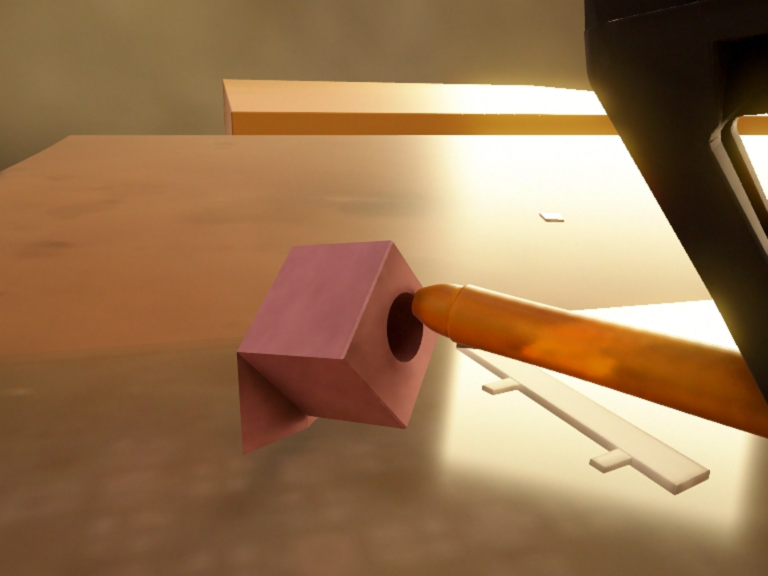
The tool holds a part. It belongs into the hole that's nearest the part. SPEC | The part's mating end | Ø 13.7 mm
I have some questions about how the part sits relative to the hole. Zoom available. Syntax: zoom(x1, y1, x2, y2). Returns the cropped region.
zoom(320, 120, 670, 470)
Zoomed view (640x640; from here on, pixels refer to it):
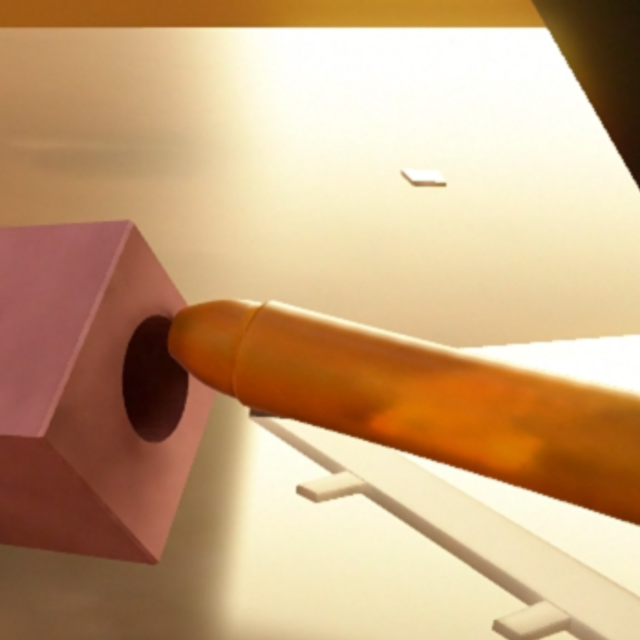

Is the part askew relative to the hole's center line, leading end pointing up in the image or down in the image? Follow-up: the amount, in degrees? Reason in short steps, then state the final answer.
Leading end at (178, 331)
50 mm back along its center line: (578, 441)
If it were straight, that would be at (585, 333)
The difference has a component of 108.8 px down in the image
At about 9.27 px/mm, that's 108.8 / 9.27 = 11.7 mm
Its rear end leans asin(11.7 / 50) = 14° that way, so its leading end points up in the image
Final answer: up, 14 degrees

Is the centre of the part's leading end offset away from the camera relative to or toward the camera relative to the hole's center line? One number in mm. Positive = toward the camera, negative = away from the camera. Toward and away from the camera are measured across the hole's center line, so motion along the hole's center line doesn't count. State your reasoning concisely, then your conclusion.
Leading end at (178, 331), hole at (157, 378)
Gap along the axis ≈ 1.5 mm
Pushed straight in, it lands at (168, 331)
Its miss has a component of 11.0 px away from the camera
Scale that way ≈ 3.96 px/mm
Offset = 11.0 / 3.96 = 2.8 mm
Final answer: -2.8

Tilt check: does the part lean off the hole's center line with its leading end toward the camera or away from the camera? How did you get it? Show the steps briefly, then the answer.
If it were straight, the part would be seen about 60° from end-on
It's seen about 65° from end-on
Its rear end leans 65 - 60 = 5° away from the camera, so its leading end points toward the camera
Final answer: toward
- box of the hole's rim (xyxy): [122, 315, 188, 442]
